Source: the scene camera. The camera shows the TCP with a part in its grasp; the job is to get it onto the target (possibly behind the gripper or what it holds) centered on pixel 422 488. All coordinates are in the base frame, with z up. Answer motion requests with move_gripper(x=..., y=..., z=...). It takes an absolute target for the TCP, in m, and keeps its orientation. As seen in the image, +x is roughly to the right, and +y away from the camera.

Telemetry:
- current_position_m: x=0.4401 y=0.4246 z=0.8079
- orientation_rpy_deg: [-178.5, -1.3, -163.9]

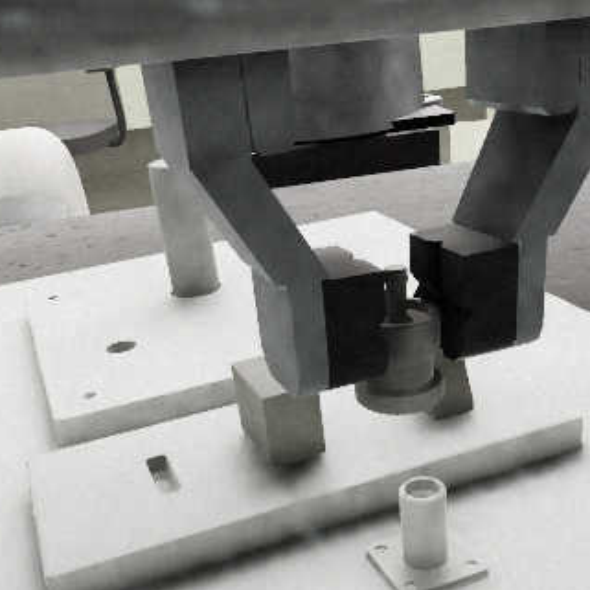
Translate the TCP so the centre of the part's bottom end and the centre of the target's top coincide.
move_gripper(x=0.4429, y=0.4228, z=0.7901)
